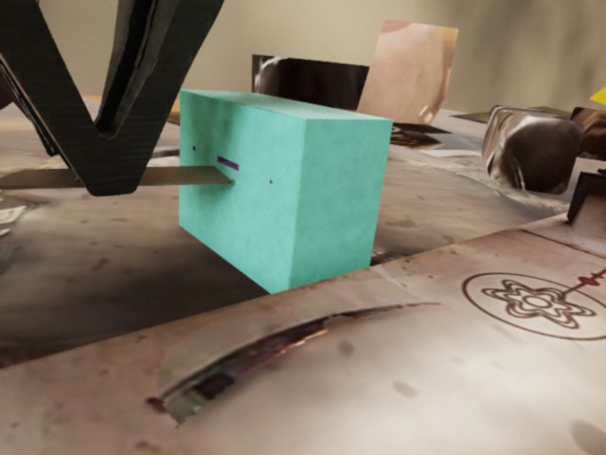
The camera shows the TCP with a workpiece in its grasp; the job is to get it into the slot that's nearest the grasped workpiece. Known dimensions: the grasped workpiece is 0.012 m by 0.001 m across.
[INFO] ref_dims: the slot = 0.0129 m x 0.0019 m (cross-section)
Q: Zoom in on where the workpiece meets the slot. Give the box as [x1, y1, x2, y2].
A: [120, 70, 290, 240]
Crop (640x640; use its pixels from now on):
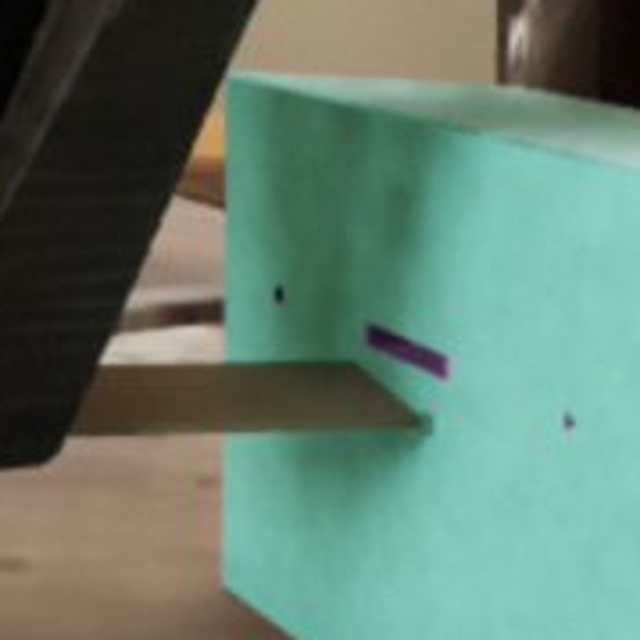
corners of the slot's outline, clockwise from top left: (369, 323), (446, 356), (445, 379), (368, 345)
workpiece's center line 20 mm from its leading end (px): (155, 400)
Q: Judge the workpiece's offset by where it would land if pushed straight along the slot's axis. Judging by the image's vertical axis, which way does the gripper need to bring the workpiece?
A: Up
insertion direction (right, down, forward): [0.78, -0.14, 0.61]
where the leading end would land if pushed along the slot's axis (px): (402, 391)
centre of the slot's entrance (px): (406, 350)
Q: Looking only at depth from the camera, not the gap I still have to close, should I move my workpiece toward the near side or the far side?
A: Toward the near side.
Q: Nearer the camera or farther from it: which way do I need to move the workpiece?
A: Nearer the camera.
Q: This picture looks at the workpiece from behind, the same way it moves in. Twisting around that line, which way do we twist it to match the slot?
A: Counterclockwise.
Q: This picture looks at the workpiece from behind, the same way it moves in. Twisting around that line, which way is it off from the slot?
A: Clockwise.
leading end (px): (385, 393)
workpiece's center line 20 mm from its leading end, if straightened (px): (153, 410)
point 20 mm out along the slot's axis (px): (175, 363)
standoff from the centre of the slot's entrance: 1.6 mm
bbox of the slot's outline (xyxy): [368, 323, 446, 379]
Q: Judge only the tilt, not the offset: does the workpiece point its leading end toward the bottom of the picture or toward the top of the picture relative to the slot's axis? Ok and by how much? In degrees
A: down, 2°
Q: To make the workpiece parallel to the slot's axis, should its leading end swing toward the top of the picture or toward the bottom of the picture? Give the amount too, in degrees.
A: up, 2°
